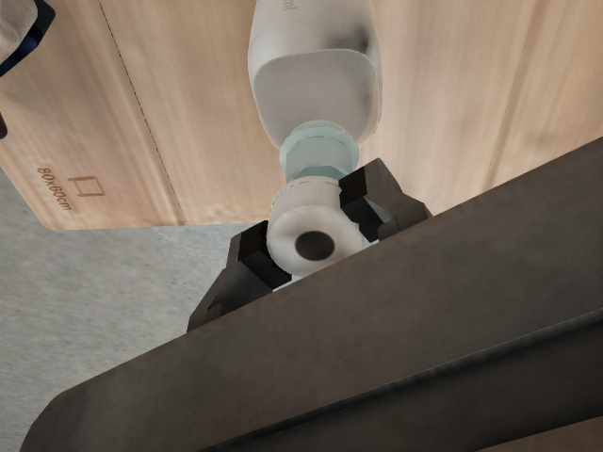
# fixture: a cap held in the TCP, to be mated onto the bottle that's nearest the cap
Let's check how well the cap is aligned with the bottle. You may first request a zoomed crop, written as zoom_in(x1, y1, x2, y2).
zoom_in(240, 140, 390, 290)
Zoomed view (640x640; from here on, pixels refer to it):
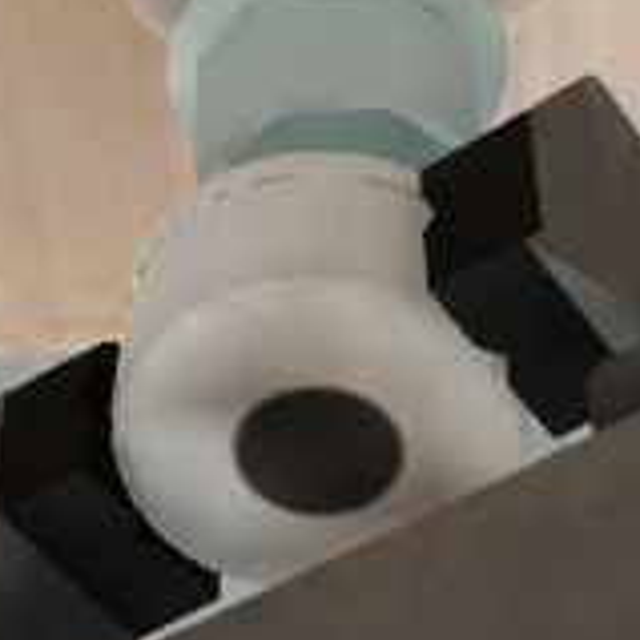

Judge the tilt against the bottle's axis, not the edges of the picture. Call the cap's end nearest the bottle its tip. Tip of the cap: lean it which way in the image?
Left

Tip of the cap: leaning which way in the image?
Right

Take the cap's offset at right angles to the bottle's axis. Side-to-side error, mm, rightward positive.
-1.7 mm

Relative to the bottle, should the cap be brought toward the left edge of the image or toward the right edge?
It should be brought toward the right edge.

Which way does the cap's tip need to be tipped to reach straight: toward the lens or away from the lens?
Toward the lens, by 12°.

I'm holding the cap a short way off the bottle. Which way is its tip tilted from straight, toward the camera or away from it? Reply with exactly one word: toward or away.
away

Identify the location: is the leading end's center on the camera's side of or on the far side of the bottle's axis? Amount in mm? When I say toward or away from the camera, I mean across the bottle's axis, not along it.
2.7 mm to the camera's side

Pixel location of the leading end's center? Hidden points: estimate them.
(323, 311)

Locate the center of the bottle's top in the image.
(342, 202)

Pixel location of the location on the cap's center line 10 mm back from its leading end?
(320, 390)

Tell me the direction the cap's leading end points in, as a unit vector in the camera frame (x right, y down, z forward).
[0.04, -0.63, 0.78]

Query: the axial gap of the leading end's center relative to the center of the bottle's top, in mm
14.7

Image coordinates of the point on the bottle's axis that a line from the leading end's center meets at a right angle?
(345, 332)

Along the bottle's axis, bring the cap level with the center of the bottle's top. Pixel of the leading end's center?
(321, 180)
